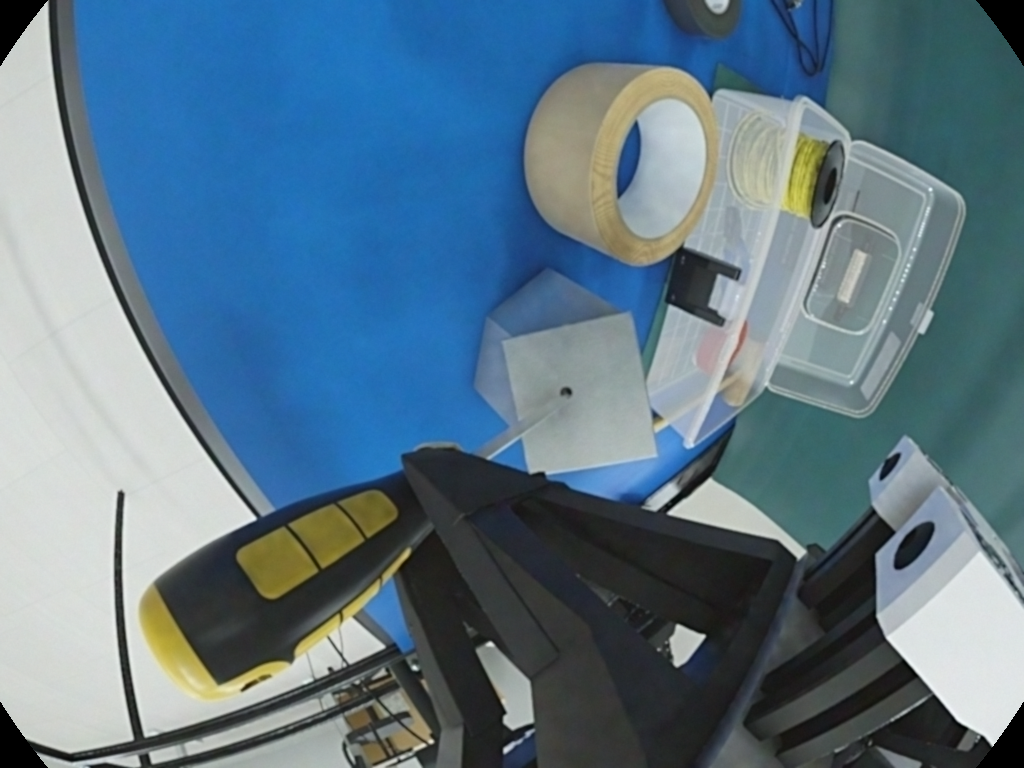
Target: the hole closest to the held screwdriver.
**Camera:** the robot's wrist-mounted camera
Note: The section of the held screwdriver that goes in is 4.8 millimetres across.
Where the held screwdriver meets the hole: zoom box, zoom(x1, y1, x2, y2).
zoom(510, 350, 610, 450)
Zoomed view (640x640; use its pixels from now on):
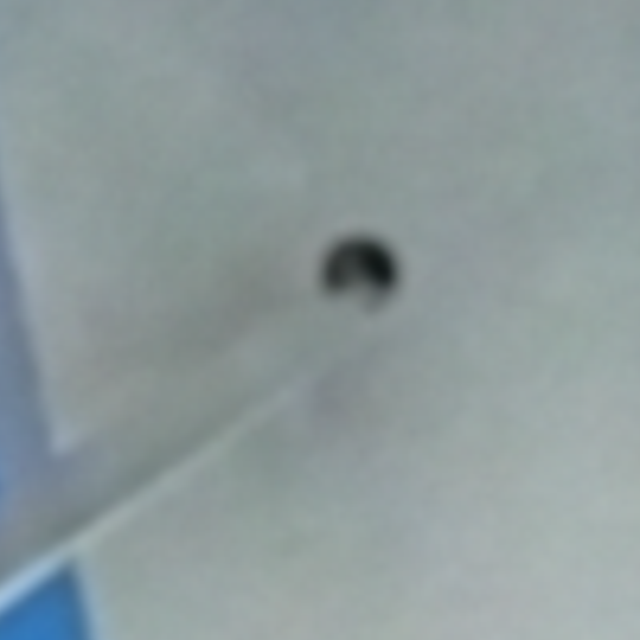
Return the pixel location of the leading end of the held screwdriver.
(358,300)
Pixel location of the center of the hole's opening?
(359,273)
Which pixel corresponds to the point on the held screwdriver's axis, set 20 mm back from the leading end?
(230,390)
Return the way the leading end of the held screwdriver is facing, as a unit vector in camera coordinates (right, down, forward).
[0.50, -0.25, 0.83]
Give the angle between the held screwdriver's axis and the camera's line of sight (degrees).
28
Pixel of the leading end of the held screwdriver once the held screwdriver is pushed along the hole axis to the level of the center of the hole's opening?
(376,289)
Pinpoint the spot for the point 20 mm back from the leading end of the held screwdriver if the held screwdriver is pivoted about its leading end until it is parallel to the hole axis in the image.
(308,334)
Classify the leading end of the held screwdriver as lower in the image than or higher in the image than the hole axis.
lower
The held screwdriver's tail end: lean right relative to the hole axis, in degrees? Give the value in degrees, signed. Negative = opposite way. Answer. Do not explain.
-14
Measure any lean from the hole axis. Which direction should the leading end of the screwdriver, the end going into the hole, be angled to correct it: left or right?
left
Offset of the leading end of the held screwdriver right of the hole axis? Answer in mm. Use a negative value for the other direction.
1.2
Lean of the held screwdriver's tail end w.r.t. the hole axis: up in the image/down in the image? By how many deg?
11 degrees down
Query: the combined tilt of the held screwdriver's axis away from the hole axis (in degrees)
18
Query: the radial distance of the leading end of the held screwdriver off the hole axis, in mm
1.6
